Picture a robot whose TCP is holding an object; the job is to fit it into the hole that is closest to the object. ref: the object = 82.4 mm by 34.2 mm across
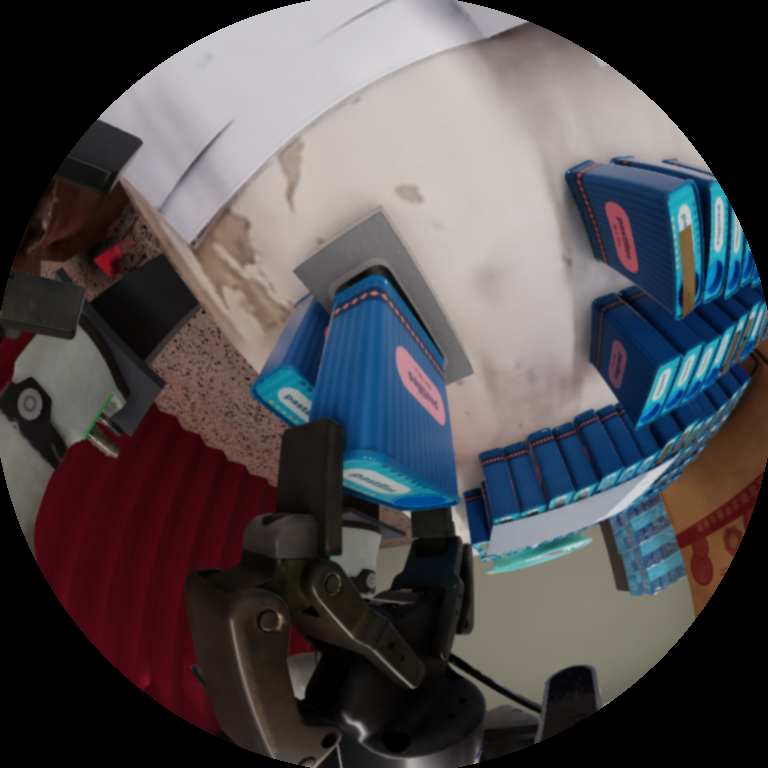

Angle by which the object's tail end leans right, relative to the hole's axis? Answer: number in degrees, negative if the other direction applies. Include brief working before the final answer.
Leading end at (394, 334)
50 mm back along its center line: (394, 405)
If it were straight, that would be at (397, 394)
The difference has a component of 3.4 px left
At about 2.15 px/mm, that's 3.4 / 2.15 = 1.6 mm
Its tail end leans asin(1.6 / 50) = 2° that way, so its leading end points right
Answer: -2

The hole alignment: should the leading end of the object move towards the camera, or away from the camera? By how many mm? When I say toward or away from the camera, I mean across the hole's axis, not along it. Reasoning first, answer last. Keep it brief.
Leading end at (394, 334), hole at (394, 330)
Gap along the axis ≈ 7.2 mm
Pushed straight in, it lands at (393, 328)
Its miss has a component of 2.1 px towards the camera
Scale that way ≈ 1.37 px/mm
Offset = 2.1 / 1.37 = 1.5 mm
Answer: 1.5 mm away

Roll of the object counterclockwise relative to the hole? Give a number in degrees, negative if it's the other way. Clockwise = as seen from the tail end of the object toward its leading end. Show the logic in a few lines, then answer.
Across its leading end, its midline runs from (370, 345) to (419, 323)
Matched to the hole, that would run from (370, 344) to (419, 323)
So it's rolled about 1° counterclockwise
Answer: 1

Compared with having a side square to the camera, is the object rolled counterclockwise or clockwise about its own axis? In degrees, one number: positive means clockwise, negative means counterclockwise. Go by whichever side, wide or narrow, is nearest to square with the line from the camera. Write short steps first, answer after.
Across its leading end, its midline runs from (370, 345) to (419, 323)
Square to the camera, that would run from (365, 334) to (422, 334)
So it's rolled about 31° counterclockwise
Answer: -31

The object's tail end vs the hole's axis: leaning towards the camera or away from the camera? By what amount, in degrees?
10° away

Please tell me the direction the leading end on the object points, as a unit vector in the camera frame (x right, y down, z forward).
[0.02, -0.80, 0.60]

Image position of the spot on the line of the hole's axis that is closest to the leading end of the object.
(394, 336)
